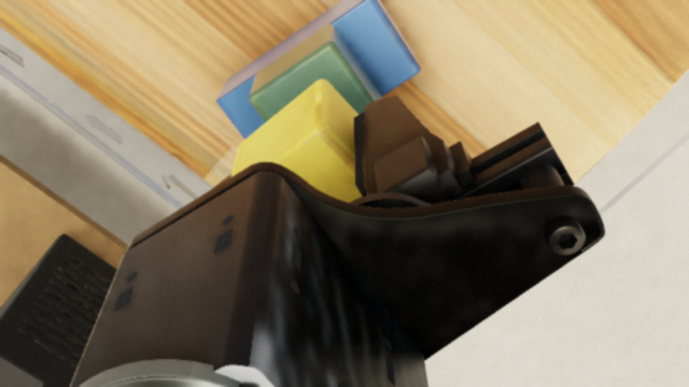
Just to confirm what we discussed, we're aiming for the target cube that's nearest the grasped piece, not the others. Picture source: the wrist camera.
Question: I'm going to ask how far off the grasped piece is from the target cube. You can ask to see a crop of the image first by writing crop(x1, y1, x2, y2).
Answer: crop(160, 0, 490, 330)
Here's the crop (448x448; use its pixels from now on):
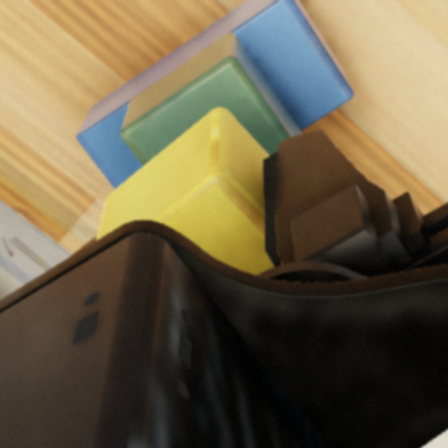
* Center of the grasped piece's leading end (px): (215, 207)
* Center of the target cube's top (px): (216, 154)
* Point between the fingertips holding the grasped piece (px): (222, 245)
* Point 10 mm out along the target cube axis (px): (216, 168)
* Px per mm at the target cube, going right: 4.8
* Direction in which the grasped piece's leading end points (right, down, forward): [-0.02, -0.50, 0.87]
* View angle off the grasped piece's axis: 27 degrees
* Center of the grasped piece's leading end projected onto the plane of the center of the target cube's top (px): (215, 164)

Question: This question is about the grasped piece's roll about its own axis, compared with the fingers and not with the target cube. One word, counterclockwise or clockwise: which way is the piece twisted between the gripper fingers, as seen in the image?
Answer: counterclockwise

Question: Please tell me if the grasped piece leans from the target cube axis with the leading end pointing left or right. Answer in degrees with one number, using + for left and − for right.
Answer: 0

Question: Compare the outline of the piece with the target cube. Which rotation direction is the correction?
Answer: Clockwise

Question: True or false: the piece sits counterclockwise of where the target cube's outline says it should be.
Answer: True.

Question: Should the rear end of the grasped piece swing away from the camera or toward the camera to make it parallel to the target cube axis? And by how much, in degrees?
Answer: Toward, 8 degrees

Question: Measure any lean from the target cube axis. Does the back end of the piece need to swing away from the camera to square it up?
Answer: No

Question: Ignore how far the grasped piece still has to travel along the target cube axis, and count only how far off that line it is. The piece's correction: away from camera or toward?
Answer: Toward the camera.

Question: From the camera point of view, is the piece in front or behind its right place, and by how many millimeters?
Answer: Behind, 2.3 mm
